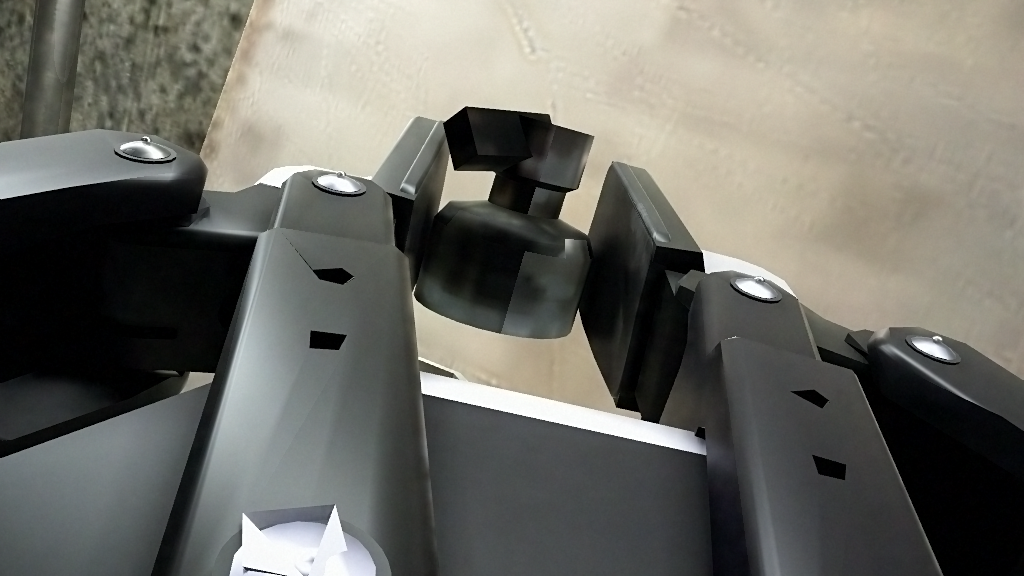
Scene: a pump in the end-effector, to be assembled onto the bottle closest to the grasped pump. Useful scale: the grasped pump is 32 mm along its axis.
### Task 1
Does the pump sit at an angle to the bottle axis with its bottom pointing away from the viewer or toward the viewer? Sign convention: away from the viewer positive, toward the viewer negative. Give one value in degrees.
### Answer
-1
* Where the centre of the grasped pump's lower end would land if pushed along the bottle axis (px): (470, 391)
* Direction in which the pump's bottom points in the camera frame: [-0.28, 0.94, 0.18]
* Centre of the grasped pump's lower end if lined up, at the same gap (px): (437, 298)
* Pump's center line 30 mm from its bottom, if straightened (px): (547, 124)

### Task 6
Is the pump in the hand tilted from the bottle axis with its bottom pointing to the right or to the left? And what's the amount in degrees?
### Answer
0°

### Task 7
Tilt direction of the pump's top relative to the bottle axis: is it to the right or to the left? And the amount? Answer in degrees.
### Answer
0°
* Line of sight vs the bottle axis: 71°
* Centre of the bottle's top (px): (416, 376)
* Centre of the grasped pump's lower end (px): (492, 314)
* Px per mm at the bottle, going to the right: 6.3
